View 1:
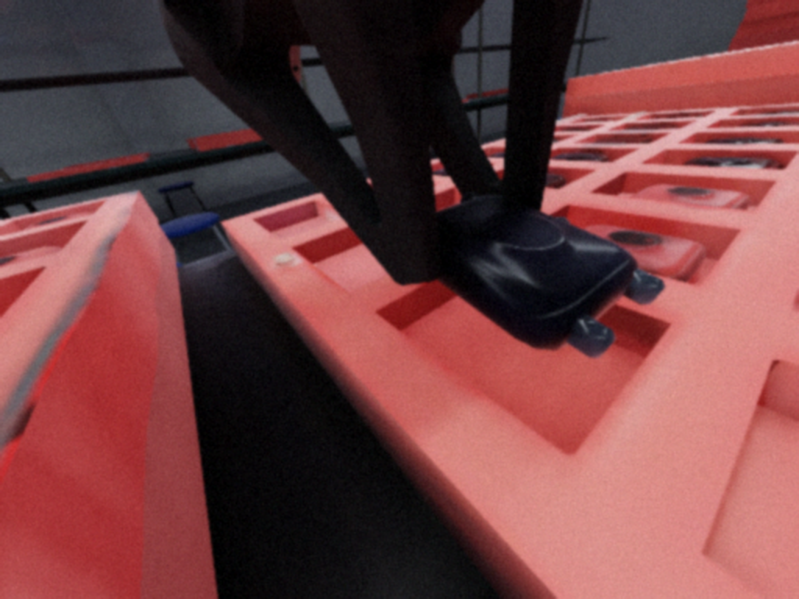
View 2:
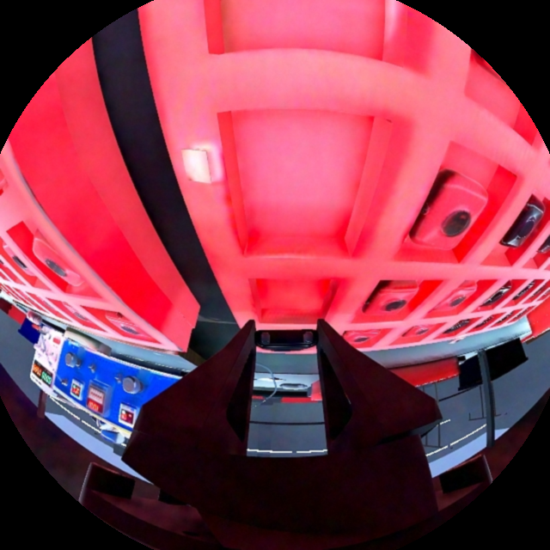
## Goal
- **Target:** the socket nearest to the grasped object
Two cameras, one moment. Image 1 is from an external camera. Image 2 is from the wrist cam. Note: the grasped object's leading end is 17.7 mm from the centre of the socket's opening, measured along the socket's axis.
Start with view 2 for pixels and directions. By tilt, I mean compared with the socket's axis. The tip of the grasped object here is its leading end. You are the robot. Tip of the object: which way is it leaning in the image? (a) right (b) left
b
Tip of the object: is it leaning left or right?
Left.
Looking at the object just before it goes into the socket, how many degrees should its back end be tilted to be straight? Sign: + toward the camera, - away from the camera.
+13.0°
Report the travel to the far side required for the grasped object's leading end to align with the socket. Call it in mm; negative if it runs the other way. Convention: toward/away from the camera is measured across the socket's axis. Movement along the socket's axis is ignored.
-2.3
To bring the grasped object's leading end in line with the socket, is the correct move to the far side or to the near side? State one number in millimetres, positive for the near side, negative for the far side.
2.3
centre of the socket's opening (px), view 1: (504, 317)
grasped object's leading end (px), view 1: (507, 269)
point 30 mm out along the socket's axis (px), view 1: (513, 210)
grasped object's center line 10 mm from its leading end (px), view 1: (521, 231)
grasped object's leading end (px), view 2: (285, 333)
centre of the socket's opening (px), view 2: (292, 305)
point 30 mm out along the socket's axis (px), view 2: (292, 352)
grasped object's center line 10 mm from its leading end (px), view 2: (286, 350)
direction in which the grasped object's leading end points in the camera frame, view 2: [0.00, -0.92, 0.38]
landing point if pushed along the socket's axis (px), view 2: (286, 307)
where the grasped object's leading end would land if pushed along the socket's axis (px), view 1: (502, 328)
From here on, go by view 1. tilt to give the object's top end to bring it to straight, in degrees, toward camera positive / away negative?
-5.3°
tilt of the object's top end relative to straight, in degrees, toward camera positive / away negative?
+5.3°
